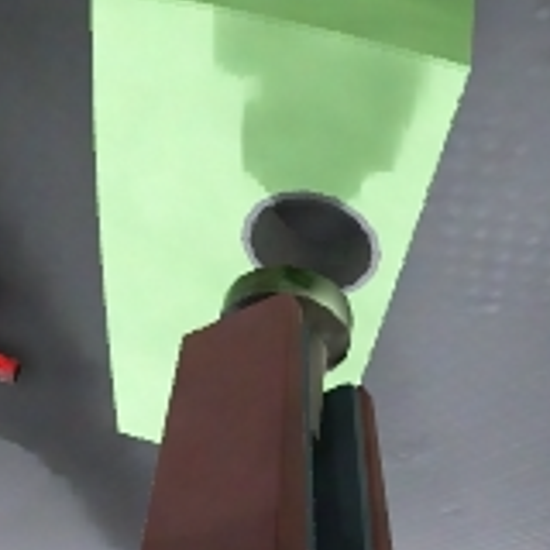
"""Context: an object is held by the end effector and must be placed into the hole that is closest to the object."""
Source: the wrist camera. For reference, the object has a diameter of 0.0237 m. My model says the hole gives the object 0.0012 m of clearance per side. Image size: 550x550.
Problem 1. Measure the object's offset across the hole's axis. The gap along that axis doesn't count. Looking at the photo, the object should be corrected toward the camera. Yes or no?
No

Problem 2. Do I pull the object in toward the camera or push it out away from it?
Push it out away from the camera, 4.6 mm.

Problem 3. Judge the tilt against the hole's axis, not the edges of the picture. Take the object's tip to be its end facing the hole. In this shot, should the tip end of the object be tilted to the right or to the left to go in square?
It should be tilted to the right.
